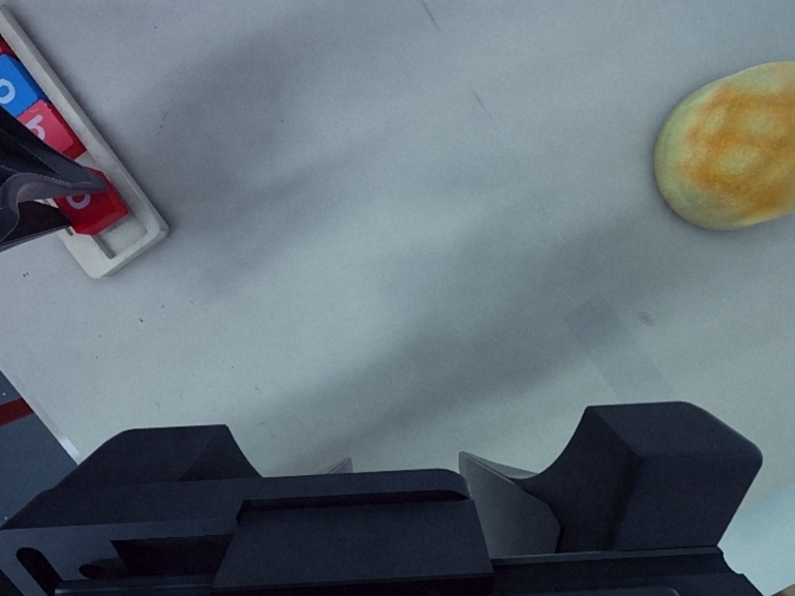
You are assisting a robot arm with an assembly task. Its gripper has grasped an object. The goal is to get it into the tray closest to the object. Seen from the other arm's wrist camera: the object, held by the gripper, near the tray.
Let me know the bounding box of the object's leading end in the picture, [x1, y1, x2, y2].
[62, 169, 130, 237]
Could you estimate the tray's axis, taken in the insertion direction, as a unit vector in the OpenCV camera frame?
[0.00, -0.11, 0.99]
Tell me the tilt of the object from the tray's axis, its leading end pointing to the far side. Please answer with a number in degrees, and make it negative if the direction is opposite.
0
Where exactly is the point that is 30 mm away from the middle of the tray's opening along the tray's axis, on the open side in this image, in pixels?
(39, 190)
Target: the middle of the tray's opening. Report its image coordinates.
(95, 202)
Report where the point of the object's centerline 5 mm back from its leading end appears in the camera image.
(88, 202)
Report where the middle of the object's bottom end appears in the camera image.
(96, 203)
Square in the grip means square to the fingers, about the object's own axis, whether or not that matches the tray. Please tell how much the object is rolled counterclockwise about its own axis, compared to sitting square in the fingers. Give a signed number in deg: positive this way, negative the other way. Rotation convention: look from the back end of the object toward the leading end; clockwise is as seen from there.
-11
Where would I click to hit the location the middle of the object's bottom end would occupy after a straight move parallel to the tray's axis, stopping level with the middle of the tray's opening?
(97, 203)
